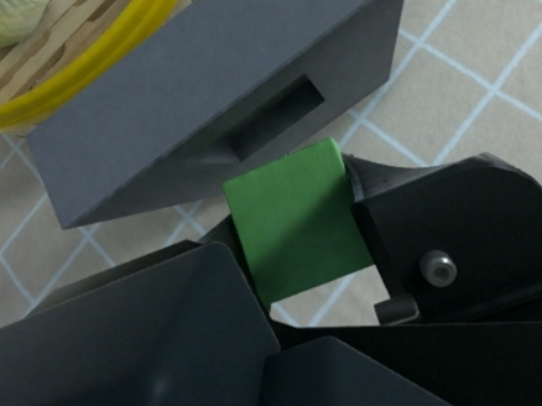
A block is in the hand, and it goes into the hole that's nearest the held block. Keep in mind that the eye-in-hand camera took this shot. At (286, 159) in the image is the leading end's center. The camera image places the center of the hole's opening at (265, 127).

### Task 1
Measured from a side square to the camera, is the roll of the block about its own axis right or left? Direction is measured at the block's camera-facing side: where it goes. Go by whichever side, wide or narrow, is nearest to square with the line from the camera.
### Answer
Left

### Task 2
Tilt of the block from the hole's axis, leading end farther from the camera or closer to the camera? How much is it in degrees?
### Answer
Closer, 4.1°

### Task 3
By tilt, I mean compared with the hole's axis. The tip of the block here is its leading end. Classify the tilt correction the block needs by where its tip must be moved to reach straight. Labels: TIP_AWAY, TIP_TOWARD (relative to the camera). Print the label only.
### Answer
TIP_AWAY

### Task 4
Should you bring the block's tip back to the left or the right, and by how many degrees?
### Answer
The left, 11.7°

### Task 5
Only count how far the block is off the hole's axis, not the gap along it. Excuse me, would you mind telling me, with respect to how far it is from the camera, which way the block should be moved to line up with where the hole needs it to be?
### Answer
Nearer the camera

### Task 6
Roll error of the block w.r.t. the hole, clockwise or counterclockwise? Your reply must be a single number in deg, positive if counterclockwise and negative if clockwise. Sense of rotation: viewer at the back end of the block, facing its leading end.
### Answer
-2.3

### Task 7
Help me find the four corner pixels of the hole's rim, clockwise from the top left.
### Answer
(182, 163), (304, 72), (326, 100), (240, 163)

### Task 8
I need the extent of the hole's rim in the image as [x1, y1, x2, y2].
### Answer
[182, 72, 326, 163]

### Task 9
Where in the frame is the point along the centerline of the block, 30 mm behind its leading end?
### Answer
(321, 251)

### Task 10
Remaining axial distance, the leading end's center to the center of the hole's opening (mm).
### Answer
11 mm

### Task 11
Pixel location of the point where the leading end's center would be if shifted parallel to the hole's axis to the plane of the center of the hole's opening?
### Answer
(268, 133)
